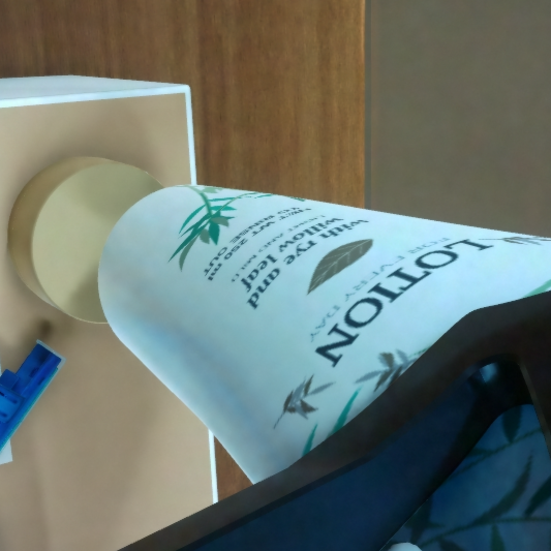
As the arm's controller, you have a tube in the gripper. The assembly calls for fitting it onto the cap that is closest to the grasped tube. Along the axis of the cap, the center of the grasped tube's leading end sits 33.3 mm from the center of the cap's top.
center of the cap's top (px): (110, 244)
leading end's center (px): (186, 276)
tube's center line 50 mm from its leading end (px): (262, 304)
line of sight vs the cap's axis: 25°
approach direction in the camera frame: [-0.53, -0.20, 0.83]
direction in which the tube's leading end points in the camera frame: [-0.40, -0.13, 0.91]
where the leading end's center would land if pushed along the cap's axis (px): (134, 255)
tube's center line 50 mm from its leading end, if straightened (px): (291, 319)
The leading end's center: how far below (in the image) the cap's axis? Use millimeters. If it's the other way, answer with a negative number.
0
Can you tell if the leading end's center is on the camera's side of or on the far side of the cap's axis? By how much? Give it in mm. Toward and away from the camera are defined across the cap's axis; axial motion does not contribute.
far side, 8 mm
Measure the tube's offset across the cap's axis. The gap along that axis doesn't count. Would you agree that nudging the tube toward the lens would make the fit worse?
No
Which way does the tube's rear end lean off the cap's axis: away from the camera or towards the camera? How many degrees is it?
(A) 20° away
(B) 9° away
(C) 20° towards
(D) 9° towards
D
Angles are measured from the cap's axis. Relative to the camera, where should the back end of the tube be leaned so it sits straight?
Away from the camera
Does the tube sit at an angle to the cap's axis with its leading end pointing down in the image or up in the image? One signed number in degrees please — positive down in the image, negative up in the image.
1
